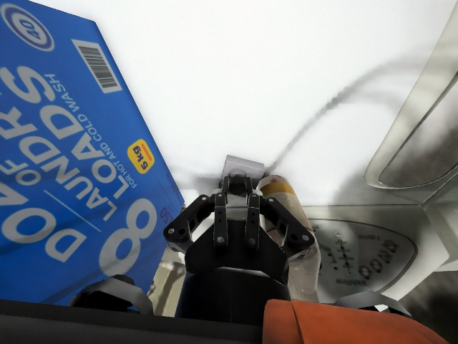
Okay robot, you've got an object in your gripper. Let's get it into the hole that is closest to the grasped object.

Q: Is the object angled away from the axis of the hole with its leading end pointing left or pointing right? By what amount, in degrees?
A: 0°
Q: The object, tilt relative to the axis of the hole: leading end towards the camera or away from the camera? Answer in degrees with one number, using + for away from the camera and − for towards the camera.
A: -2
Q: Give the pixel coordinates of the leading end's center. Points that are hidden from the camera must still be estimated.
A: [237, 182]
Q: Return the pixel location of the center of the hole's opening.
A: [237, 175]
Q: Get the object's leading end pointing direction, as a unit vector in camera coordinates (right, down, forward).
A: [0.06, -0.64, 0.77]
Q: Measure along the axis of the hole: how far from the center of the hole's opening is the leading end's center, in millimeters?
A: Can't tell exactly from this far: probably 4 to 27 mm. A closer look would help.
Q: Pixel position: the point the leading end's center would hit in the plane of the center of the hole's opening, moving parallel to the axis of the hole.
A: [237, 176]
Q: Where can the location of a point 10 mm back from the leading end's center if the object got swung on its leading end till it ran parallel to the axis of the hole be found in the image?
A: [237, 187]
